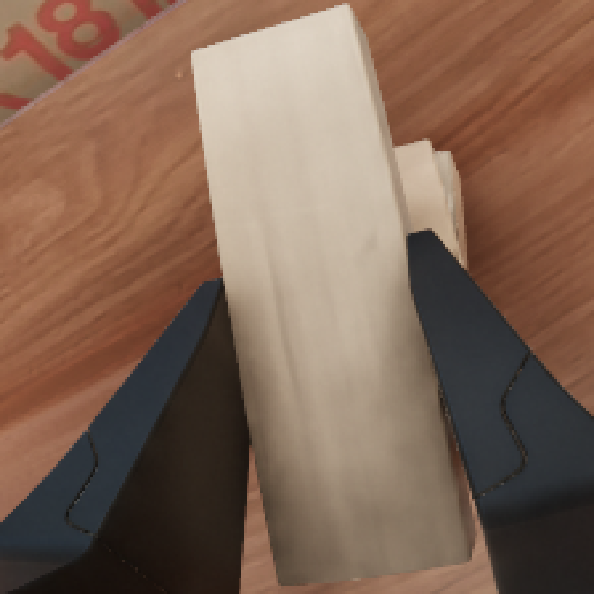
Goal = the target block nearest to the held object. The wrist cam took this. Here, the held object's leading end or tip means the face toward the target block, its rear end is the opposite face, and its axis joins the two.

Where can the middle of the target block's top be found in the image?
(380, 217)
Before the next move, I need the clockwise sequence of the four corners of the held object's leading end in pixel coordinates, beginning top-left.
(220, 79), (366, 35), (477, 536), (304, 561)
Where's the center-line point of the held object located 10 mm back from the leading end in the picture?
(324, 292)
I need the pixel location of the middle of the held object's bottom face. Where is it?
(339, 296)
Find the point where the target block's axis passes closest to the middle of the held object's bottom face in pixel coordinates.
(350, 189)
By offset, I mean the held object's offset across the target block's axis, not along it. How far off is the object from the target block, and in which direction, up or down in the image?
18.2 mm down
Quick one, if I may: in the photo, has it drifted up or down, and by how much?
Down, 18.2 mm
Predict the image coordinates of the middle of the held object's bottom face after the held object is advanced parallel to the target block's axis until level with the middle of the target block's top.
(371, 302)
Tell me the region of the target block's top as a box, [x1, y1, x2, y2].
[302, 135, 463, 298]
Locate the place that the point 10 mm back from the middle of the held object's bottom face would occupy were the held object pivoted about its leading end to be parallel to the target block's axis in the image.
(325, 293)
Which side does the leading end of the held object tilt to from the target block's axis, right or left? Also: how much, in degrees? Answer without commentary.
0 degrees
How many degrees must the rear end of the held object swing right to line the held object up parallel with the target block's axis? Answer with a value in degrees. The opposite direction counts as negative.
0
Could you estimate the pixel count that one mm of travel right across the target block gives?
4.6
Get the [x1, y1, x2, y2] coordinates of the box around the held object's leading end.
[220, 35, 477, 561]
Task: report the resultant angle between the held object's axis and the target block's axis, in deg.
0
